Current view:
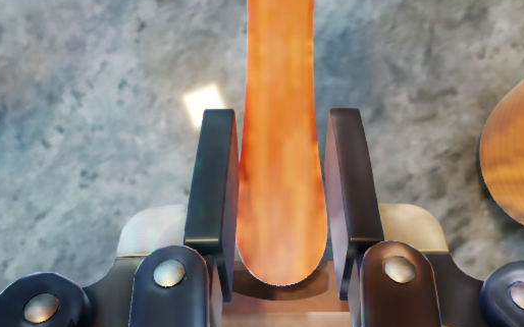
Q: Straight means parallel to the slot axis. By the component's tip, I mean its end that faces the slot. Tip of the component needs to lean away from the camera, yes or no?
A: No
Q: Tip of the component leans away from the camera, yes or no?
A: Yes
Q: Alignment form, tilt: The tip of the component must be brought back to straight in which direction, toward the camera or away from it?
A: The tip must be brought back 9° toward the camera.
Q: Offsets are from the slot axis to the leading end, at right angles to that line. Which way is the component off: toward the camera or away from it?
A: Toward the camera, 1.9 mm.
